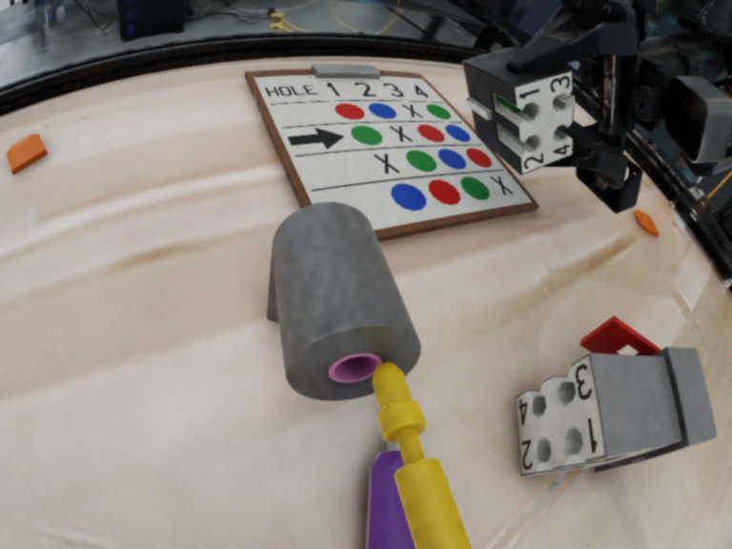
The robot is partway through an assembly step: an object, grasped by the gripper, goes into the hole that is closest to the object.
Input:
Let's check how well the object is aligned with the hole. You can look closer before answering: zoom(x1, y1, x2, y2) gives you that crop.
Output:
zoom(230, 280, 470, 520)
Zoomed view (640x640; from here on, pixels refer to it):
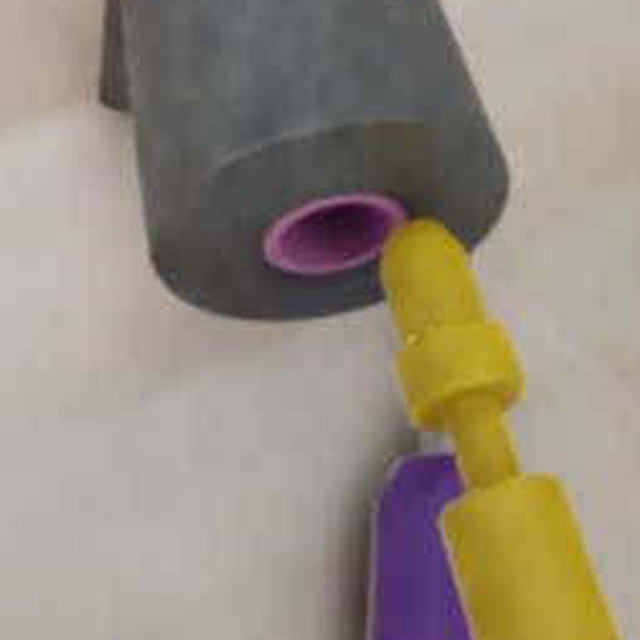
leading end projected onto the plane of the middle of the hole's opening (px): (405, 210)
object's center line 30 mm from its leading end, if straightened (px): (518, 558)
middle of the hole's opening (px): (335, 236)
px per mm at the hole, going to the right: 11.0
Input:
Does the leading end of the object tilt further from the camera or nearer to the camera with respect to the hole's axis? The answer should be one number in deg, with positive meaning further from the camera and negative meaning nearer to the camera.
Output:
5
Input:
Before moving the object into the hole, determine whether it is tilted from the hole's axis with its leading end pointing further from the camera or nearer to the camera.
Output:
further
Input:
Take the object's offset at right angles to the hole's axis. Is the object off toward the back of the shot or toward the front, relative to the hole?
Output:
Toward the front
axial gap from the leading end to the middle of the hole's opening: 3 mm
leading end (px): (413, 235)
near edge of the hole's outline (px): (324, 207)
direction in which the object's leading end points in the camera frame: [-0.22, -0.63, 0.75]
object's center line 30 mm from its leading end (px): (516, 552)
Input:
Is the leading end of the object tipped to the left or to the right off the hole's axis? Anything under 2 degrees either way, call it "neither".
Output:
neither
